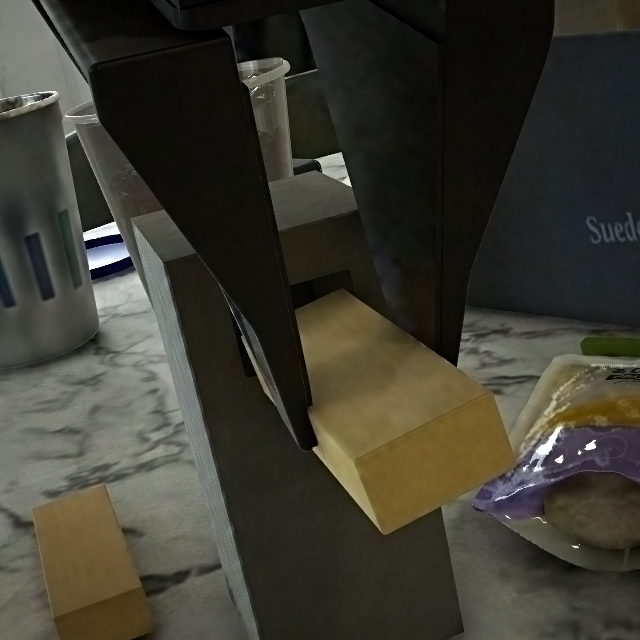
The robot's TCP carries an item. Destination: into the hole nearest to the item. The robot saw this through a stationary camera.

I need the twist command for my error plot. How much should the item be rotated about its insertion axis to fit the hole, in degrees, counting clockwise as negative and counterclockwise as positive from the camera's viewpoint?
-9°
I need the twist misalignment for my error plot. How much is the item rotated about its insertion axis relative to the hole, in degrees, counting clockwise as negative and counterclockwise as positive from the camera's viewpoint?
9°
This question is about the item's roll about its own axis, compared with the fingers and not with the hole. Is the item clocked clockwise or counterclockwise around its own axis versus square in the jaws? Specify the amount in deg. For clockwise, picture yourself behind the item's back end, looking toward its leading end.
Counterclockwise, 10°
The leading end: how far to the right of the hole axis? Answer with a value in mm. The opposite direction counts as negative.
0
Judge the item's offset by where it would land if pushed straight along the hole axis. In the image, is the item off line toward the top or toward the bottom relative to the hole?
Toward the bottom
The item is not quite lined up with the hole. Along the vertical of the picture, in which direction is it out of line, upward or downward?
Downward
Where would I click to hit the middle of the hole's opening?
(297, 323)
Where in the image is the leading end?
(303, 339)
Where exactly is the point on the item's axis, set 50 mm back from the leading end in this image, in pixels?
(384, 414)
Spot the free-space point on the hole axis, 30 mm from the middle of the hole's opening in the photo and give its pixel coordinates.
(338, 363)
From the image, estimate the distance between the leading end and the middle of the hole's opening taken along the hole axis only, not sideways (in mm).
3 mm
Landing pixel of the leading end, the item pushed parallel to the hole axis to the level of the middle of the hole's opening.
(299, 336)
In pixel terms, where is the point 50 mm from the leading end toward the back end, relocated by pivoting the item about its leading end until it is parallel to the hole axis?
(379, 416)
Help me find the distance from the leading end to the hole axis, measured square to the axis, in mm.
3 mm
